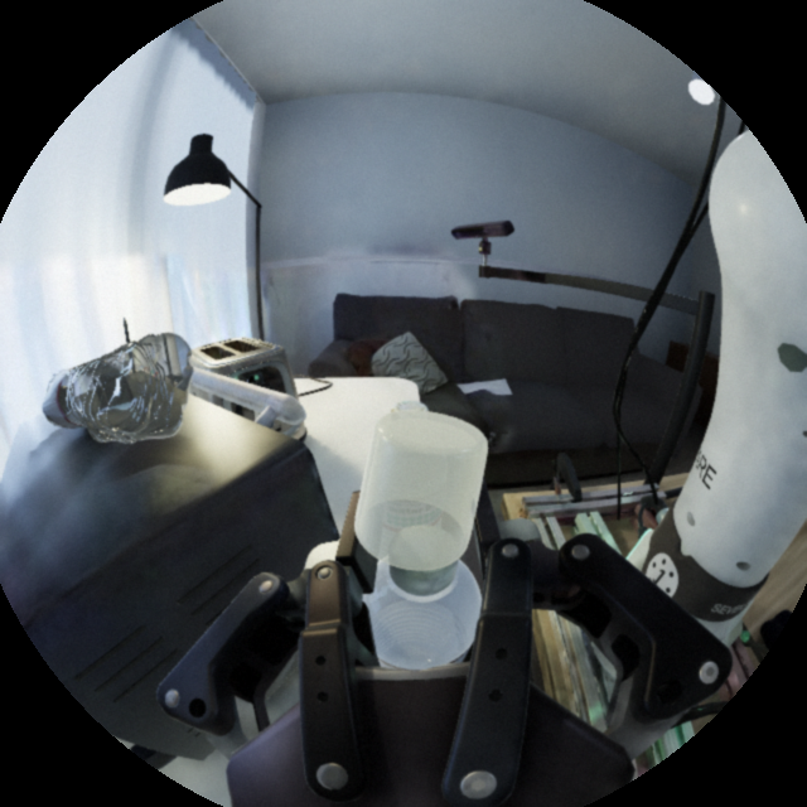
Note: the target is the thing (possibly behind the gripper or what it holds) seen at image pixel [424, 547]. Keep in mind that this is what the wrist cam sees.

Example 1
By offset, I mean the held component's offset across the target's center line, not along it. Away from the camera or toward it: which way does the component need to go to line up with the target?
away
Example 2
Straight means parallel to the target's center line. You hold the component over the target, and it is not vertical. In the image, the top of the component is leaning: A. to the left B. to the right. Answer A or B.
B
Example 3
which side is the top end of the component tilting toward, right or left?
right
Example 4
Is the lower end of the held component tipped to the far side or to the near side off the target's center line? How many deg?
8° to the near side
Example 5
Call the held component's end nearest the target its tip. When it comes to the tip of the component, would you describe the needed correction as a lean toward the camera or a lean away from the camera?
Away
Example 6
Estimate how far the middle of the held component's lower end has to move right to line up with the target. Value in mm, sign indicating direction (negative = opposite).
4.7
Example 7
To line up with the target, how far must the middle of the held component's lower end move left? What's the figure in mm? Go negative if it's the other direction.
-4.7
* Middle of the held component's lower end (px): [412, 529]
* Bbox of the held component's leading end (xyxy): [354, 498, 467, 571]
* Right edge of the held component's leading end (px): [467, 537]
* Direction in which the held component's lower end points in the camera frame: [-0.15, 0.95, 0.27]
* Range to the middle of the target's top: 11.9 cm
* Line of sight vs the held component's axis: 51°
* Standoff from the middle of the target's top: 13.0 mm
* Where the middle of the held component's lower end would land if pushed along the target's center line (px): [411, 552]
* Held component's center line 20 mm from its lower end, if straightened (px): [413, 485]
